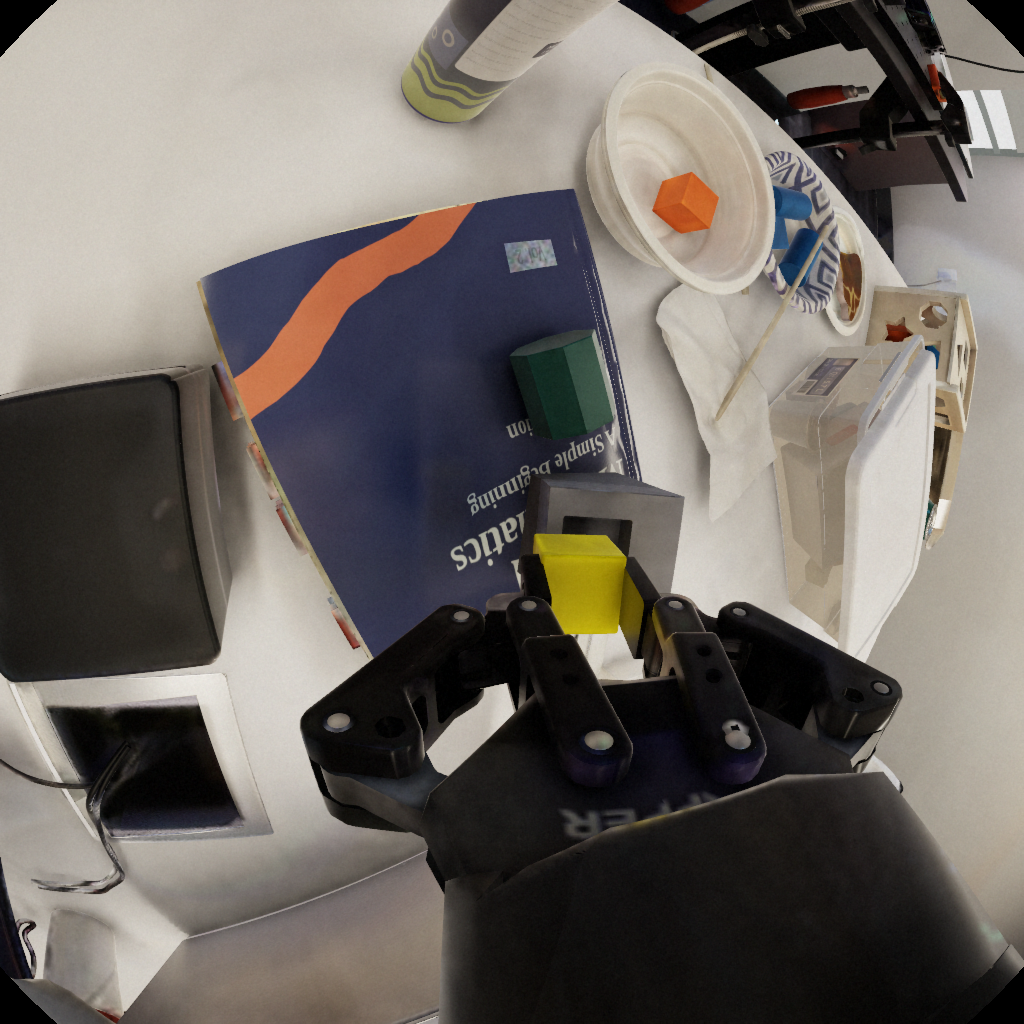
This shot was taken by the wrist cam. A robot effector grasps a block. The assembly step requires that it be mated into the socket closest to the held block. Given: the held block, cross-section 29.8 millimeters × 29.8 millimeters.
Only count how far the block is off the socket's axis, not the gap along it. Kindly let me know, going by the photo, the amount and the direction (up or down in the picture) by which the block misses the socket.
Down, 3.4 mm
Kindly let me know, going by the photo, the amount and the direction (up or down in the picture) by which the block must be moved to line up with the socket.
Up, 3.4 mm
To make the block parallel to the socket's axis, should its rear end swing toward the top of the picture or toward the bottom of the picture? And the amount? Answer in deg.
up, 2.5°
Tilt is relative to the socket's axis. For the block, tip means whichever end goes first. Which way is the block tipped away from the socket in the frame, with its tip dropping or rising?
rising
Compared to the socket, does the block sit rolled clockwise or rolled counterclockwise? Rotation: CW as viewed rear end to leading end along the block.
counterclockwise
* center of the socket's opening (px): [594, 552]
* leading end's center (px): [568, 569]
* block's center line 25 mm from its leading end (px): [579, 592]
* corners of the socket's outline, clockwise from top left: [563, 515], [632, 520], [623, 587], [556, 584]
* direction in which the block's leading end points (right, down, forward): [-0.05, -0.21, 0.98]
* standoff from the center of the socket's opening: 12.7 mm
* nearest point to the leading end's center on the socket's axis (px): [601, 560]
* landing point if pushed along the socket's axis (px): [563, 560]
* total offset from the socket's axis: 14.3 mm
